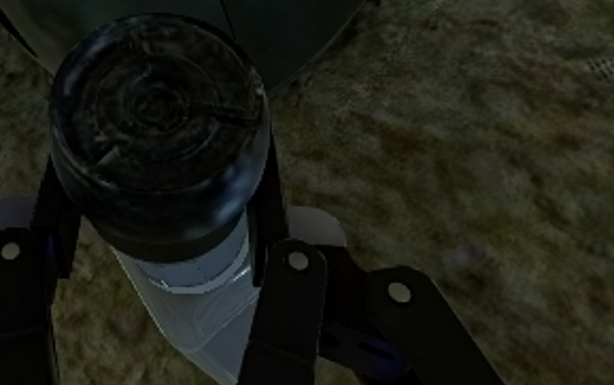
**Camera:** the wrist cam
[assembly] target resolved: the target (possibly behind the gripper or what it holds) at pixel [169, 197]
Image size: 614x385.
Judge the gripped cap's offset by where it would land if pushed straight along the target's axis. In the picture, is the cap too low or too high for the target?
It's too low in the picture.
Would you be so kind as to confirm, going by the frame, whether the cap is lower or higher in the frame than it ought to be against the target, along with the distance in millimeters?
Lower, 3 mm
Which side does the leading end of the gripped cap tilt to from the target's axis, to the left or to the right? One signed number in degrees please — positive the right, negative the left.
-13
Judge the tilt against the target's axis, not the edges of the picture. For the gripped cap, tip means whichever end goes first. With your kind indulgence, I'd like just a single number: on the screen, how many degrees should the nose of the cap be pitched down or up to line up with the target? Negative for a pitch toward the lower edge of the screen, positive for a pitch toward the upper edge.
+2°
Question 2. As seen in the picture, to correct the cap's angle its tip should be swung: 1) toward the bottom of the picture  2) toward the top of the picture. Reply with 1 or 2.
2
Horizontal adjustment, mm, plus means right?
-4 mm
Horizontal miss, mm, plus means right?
4 mm
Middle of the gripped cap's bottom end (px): [163, 177]
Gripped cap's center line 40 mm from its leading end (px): [156, 97]
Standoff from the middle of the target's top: 21 mm
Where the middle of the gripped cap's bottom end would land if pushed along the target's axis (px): [181, 206]
